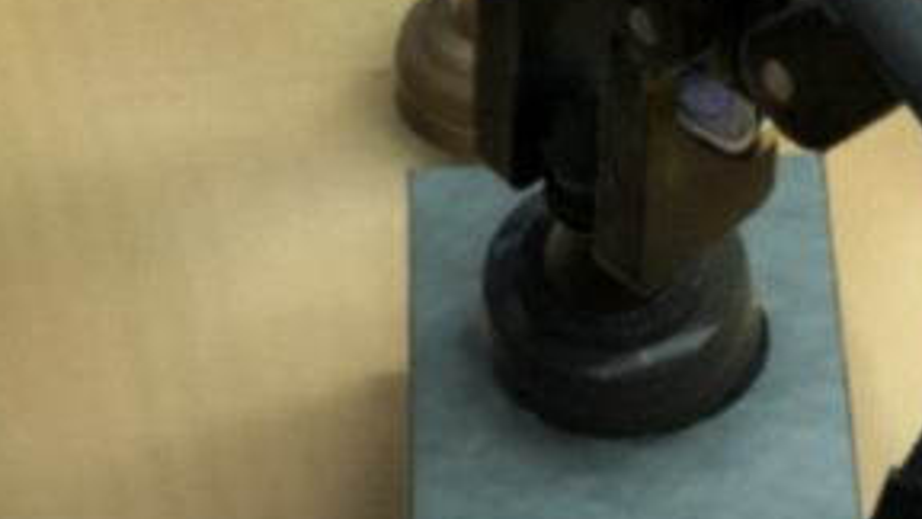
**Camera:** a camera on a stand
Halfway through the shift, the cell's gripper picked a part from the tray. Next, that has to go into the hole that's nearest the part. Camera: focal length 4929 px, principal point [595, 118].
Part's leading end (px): [621, 322]
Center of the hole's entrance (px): [624, 338]
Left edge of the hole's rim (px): [478, 342]
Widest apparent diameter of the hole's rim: 291 px
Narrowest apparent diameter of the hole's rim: 196 px
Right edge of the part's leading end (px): [760, 313]
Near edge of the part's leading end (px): [626, 439]
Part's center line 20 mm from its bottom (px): [607, 217]
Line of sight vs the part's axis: 34°
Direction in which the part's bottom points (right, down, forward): [0.08, 0.59, 0.80]
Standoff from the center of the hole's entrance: 4.0 mm
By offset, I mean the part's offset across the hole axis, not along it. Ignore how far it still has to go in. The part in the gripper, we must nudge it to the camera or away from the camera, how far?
Away from the camera, 1.6 mm.
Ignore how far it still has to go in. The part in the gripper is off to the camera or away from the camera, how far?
To the camera, 1.6 mm.
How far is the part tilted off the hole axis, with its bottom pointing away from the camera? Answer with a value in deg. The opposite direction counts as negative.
+13
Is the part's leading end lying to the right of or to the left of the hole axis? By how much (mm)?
0.3 mm left
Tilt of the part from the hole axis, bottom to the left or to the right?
Right
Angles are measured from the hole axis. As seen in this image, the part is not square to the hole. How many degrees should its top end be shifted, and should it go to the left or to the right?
3 degrees, to the right
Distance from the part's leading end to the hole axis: 1.7 mm
